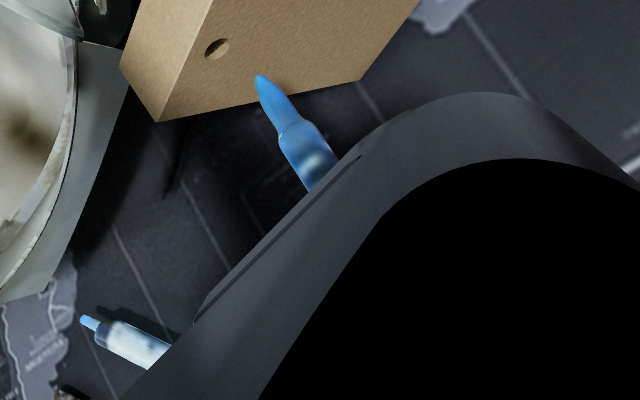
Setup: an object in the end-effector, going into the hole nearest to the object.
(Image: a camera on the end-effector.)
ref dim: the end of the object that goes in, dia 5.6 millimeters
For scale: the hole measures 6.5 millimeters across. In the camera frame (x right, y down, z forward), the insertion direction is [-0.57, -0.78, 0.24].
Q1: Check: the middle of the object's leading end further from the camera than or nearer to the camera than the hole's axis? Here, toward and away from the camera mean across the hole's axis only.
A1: Nearer
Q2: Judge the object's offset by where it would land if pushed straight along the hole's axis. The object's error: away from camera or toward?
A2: Toward the camera.
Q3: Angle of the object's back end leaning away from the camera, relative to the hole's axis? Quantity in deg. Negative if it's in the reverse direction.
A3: 0
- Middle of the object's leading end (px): [257, 76]
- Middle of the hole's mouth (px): [217, 49]
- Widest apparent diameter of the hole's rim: 30 px
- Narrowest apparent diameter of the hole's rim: 16 px
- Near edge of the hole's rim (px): [212, 42]
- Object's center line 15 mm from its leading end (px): [297, 132]
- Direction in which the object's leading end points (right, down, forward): [-0.57, -0.79, 0.23]
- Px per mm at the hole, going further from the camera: 2.5
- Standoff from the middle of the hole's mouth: 12.1 mm
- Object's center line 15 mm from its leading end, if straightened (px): [298, 131]
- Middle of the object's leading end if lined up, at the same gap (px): [248, 91]
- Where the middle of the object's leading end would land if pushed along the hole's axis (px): [225, 33]
